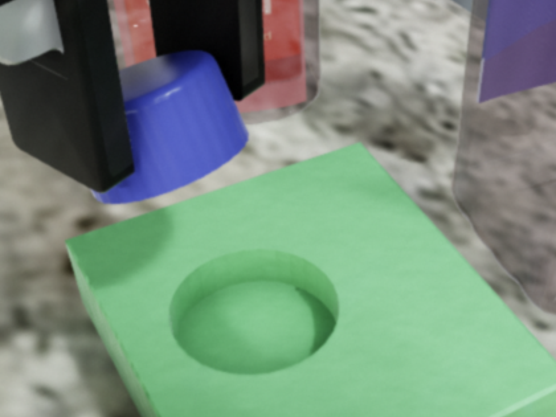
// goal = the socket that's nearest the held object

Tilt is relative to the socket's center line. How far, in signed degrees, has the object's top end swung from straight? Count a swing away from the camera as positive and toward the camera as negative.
+20°
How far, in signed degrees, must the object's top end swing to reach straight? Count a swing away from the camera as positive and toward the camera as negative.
-20°
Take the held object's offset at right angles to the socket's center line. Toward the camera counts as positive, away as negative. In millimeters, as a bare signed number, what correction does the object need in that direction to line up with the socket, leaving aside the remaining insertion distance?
11.9
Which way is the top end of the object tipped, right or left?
It's tipped left.
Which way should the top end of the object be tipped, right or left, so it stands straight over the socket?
It should be tipped right.
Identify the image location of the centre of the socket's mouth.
x=254, y=308
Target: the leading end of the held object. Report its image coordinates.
x=171, y=162
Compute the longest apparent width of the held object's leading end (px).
166 px
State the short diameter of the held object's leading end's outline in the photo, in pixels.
49 px
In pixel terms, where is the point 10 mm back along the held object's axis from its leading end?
x=149, y=114
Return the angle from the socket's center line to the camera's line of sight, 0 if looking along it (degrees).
42°
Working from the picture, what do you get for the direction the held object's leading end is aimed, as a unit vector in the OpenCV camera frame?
[0.29, 0.83, 0.48]
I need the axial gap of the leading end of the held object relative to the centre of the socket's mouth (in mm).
30.5 mm
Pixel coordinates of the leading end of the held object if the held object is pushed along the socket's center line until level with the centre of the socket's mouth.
x=190, y=275
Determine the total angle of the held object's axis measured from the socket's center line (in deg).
26°
